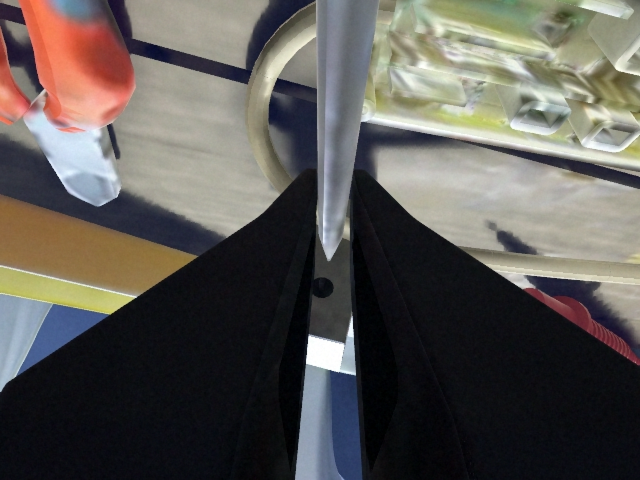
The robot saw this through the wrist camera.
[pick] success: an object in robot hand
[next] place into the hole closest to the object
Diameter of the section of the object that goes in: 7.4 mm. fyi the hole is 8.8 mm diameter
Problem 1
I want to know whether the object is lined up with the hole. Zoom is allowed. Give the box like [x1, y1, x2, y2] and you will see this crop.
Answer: [250, 190, 410, 350]
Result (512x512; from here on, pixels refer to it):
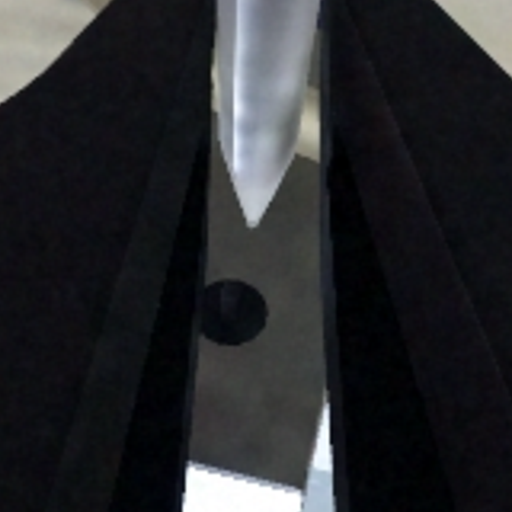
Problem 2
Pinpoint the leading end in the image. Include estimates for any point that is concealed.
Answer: x=252, y=223
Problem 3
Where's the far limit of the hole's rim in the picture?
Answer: x=232, y=278
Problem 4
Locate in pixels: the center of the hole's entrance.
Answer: x=230, y=311
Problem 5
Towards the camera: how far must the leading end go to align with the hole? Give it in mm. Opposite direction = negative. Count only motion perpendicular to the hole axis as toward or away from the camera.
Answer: 3
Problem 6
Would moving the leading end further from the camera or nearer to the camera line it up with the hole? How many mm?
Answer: Nearer, 3 mm
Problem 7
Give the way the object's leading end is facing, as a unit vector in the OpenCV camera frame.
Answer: [-0.01, 0.44, 0.90]
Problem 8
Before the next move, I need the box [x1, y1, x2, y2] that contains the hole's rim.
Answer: [192, 279, 268, 345]
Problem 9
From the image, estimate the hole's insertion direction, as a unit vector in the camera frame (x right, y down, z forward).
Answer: [-0.02, 0.58, 0.81]
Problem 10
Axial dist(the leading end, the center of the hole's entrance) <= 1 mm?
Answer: No
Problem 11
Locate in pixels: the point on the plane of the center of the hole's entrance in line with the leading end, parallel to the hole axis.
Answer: x=248, y=291
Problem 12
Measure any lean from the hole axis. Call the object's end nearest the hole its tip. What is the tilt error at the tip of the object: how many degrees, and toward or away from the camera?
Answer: 9.6° away from the camera
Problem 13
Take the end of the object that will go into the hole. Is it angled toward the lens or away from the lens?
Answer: Away from the lens
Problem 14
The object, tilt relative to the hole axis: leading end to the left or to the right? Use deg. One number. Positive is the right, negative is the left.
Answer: 0.1
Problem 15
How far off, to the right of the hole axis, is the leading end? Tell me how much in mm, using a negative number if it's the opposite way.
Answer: 2
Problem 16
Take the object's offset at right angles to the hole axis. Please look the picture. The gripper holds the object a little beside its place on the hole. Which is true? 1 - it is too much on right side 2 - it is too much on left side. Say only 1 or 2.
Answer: 1
